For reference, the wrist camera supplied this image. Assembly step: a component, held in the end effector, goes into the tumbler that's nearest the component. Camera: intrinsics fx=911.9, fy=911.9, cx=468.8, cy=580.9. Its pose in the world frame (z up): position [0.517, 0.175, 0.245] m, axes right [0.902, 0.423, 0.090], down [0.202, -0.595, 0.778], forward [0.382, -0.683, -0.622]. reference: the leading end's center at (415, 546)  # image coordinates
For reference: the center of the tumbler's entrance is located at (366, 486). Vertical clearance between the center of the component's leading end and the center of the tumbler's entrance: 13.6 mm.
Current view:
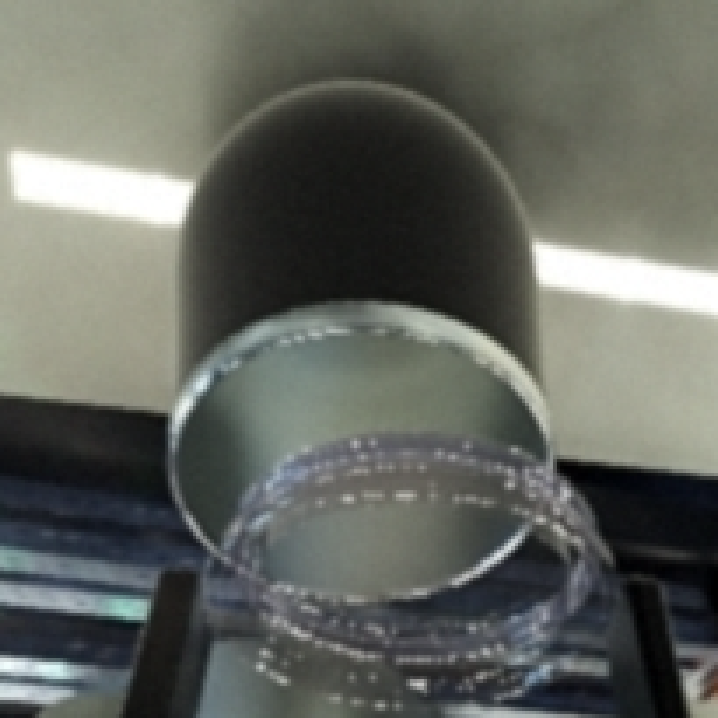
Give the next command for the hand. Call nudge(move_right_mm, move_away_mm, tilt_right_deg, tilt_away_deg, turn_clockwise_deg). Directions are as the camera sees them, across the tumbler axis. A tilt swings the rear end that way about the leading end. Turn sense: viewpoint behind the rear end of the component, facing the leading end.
nudge(-9.4, -3.8, 4, -5, 0)
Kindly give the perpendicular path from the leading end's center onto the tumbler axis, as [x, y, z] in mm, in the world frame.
[-10.2, -0.2, 0.0]
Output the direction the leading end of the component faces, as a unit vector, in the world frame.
[0.03, 0.11, -0.99]
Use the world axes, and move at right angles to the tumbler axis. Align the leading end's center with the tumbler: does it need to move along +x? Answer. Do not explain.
No
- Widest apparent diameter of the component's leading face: 351 px
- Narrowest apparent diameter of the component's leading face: 207 px
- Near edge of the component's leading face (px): (413, 426)
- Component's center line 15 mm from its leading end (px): (414, 610)
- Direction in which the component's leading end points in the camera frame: [-0.01, -0.83, 0.56]
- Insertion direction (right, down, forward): [-0.09, -0.78, 0.62]
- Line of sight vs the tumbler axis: 45°
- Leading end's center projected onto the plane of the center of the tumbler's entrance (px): (412, 497)
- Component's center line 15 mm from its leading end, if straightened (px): (420, 606)
